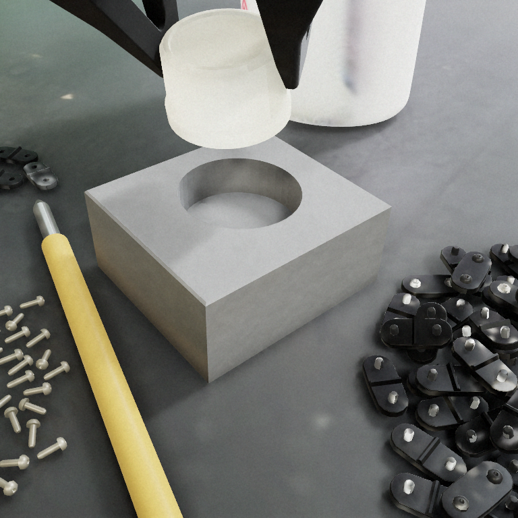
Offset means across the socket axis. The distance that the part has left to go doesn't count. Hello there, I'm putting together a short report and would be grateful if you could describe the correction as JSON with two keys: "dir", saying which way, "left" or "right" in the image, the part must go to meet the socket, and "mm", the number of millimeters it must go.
{"dir": "right", "mm": 3.6}

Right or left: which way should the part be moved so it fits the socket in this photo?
right

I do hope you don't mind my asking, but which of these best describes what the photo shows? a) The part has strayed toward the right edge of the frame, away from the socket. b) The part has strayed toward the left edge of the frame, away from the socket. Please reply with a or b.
b

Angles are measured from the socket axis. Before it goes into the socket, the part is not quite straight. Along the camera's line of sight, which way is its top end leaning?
Toward the camera

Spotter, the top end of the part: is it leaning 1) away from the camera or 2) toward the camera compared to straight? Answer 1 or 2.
2

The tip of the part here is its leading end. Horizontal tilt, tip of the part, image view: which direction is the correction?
Left

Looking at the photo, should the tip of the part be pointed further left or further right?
It should be pointed further left.

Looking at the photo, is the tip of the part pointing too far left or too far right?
It's pointing too far right.

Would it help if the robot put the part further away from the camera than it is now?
No

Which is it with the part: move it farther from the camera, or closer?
Move it closer to the camera, 2.0 mm.
